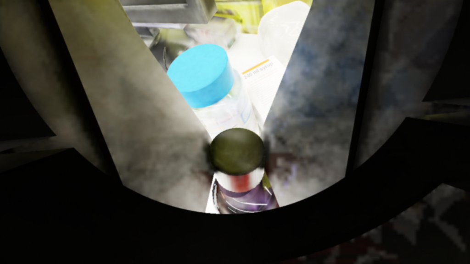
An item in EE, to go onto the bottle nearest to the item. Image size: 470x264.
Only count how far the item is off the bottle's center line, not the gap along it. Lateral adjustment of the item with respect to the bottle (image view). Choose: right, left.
Left
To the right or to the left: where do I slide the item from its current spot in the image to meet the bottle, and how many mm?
To the left, 3 mm
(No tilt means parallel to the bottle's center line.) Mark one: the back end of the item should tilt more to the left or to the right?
left
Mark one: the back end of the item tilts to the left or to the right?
right
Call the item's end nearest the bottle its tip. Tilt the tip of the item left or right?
Right
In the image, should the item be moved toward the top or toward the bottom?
Bottom
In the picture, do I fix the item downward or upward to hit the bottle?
Fix it downward in the picture.
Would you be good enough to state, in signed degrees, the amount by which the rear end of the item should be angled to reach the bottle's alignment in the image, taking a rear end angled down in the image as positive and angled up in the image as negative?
+8°
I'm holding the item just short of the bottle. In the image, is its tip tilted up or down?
Down
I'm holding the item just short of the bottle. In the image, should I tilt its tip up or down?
Up
